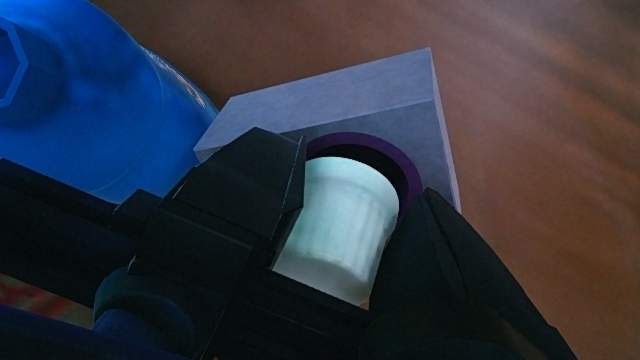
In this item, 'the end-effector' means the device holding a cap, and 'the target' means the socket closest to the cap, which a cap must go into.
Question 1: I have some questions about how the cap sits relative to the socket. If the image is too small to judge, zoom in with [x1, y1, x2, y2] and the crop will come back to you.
[210, 50, 510, 350]
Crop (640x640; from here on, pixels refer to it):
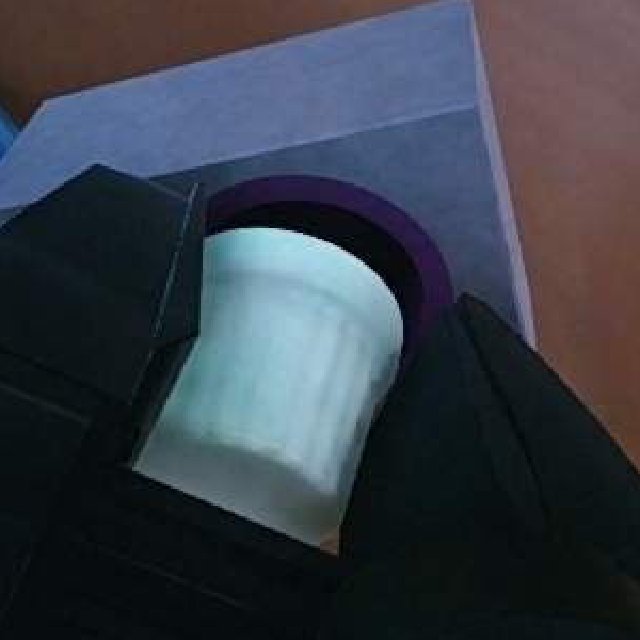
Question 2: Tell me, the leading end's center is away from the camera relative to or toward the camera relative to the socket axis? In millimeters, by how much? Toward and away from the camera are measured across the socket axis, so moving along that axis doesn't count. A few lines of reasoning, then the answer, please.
Leading end at (284, 310), socket at (303, 303)
Gap along the axis ≈ 5.2 mm
Pushed straight in, it lands at (289, 282)
Its miss has a component of 18.4 px toward the camera
Scale that way ≈ 7.05 px/mm
Offset = 18.4 / 7.05 = 2.6 mm
=> toward, 2.6 mm
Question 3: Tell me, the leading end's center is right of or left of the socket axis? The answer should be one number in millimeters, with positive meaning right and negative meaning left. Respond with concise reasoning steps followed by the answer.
Leading end at (284, 310), socket at (303, 303)
Gap along the axis ≈ 5.2 mm
Pushed straight in, it lands at (289, 282)
Its miss has a component of 17.0 px left
Scale that way ≈ 8.89 px/mm
Offset = 17.0 / 8.89 = 1.9 mm
=> -1.9
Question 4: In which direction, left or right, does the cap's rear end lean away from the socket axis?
left
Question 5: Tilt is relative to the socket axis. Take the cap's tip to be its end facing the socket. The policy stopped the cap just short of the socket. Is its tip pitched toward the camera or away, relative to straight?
Its tip is pitched toward the camera.
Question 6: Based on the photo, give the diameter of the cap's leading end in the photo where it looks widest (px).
242 px
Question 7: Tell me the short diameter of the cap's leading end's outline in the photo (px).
154 px
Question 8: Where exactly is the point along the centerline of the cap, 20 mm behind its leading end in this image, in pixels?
(240, 467)
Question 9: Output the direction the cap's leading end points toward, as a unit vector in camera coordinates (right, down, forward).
[0.24, -0.72, 0.66]
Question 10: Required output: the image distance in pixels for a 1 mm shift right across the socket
8.8
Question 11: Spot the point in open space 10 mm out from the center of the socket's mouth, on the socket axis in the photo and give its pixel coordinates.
(292, 360)
